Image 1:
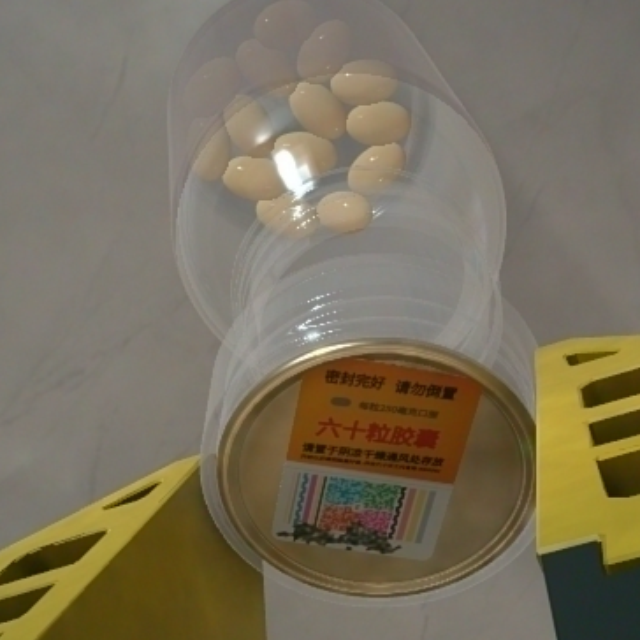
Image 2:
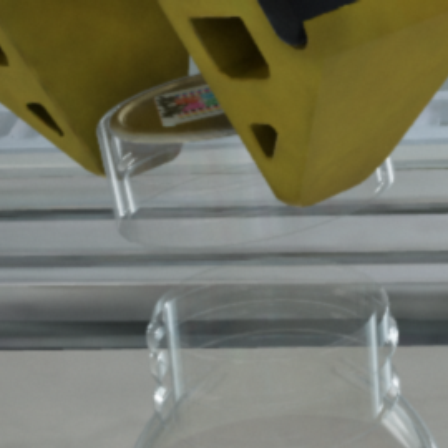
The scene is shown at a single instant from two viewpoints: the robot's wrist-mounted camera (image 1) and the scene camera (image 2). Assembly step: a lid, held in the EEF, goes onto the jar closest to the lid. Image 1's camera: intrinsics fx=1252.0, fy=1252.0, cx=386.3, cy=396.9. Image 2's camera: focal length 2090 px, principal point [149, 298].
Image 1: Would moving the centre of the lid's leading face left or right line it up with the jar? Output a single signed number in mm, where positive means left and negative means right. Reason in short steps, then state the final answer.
Leading end at [379, 399], jar at [376, 335]
Gap along the axis ≈ 15.5 mm
Pushed straight on, it lands at [360, 337]
Its miss has a component of 15.7 px left
Scale that way ≈ 7.88 px/mm
Offset = 15.7 / 7.88 = 2.0 mm
Final answer: -2.0

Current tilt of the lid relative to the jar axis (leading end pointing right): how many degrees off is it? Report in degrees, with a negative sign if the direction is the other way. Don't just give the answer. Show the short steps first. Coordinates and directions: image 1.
Leading end at [379, 399]
10 mm back along its center line: [380, 451]
If it were straight, that would be at [393, 445]
The difference has a component of 14.4 px left
At about 9.13 px/mm, that's 14.4 / 9.13 = 1.6 mm
Its tail end leans asin(1.6 / 10) = 9° that way, so its leading end points right
Final answer: +9

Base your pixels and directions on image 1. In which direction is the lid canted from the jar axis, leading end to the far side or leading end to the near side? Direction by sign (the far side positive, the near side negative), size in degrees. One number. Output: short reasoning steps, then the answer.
If it were straight, the lid would be seen about 32° from end-on
It's seen about 35° from end-on
Its tail end leans 35 - 32 = 3° to the far side, so its leading end points to the near side
Final answer: -3
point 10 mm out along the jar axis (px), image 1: [388, 373]
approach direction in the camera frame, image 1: [-0.16, -0.50, 0.85]
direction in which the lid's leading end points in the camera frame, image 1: [-0.02, -0.57, 0.82]
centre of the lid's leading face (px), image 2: [255, 199]
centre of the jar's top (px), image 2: [269, 306]
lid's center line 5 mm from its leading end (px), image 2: [248, 165]
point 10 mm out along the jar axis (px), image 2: [264, 241]
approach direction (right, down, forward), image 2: [0.10, 0.90, 0.43]
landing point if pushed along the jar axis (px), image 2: [263, 301]

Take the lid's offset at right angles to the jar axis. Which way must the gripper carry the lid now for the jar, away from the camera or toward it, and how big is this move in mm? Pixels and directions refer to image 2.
Toward the camera, 1.9 mm.

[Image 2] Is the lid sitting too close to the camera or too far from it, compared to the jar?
Too far

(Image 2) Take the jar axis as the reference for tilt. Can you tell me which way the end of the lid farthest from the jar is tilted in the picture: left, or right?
Left

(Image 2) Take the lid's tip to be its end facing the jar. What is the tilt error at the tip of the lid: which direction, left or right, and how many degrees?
Right, 7°
